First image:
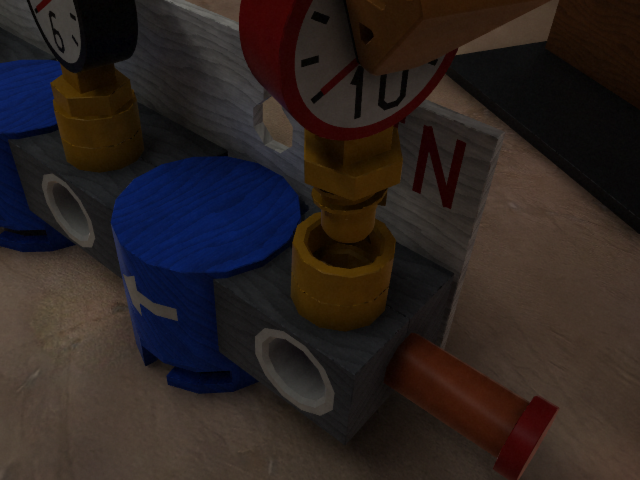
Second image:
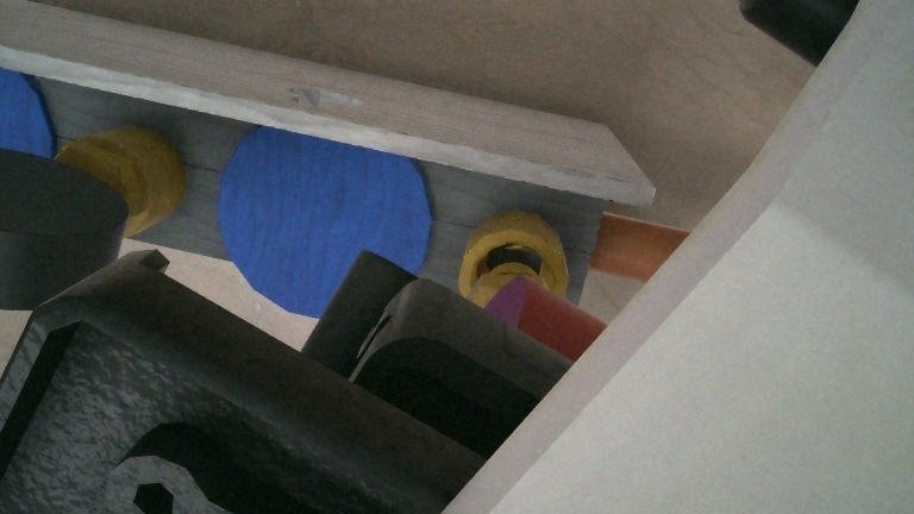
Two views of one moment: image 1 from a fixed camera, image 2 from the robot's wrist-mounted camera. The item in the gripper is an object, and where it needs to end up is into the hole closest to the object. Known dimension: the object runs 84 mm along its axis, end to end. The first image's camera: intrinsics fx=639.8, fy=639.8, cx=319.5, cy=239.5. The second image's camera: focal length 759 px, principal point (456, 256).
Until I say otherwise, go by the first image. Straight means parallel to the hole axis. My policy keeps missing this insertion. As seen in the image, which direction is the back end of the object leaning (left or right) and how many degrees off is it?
Left, 2 degrees

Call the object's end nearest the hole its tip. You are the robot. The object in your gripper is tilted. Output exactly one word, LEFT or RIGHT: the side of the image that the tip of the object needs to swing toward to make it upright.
LEFT

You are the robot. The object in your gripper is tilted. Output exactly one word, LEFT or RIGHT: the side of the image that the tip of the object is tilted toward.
RIGHT

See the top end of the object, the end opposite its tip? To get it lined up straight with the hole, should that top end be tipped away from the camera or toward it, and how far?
Away from the camera, 4 degrees.

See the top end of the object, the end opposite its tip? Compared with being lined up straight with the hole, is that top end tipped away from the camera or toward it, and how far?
Toward the camera, 4 degrees.

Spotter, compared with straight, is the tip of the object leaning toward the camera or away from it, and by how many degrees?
Away from the camera, 4°
